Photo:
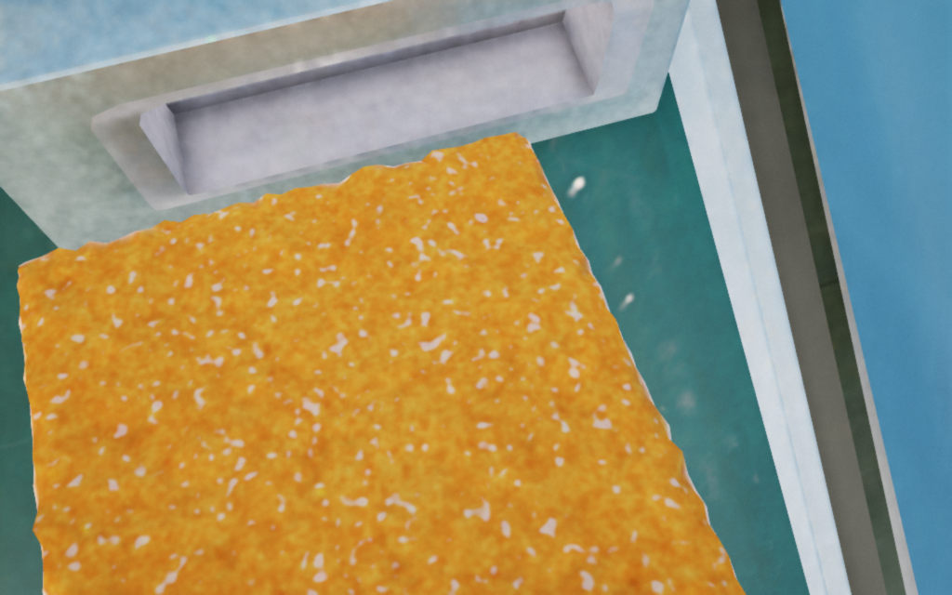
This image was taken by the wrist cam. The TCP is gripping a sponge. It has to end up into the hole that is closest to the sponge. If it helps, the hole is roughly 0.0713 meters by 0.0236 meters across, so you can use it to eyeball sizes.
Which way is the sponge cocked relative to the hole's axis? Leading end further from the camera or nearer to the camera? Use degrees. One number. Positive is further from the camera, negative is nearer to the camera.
7
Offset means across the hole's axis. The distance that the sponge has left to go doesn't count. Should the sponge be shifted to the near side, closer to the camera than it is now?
No
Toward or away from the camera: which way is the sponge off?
Toward the camera
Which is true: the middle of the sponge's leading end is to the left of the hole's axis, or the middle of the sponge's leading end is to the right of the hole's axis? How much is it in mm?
18.6 mm left
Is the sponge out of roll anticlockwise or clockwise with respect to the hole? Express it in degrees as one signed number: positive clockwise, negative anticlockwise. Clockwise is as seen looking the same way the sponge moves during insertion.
2
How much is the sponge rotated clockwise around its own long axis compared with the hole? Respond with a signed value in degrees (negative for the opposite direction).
2
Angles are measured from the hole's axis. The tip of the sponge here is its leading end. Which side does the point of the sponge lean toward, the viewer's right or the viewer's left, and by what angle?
The viewer's left, 2°
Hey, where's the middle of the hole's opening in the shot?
x=390, y=101
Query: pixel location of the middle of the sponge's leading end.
x=293, y=230
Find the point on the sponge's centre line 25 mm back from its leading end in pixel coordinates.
x=337, y=383
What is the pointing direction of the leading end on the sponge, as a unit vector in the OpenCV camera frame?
[-0.32, -0.82, 0.48]
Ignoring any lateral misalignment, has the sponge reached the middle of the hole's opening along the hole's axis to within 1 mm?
no
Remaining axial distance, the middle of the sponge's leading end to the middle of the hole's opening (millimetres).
19.2 mm
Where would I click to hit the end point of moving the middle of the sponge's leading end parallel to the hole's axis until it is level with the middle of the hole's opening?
x=267, y=120
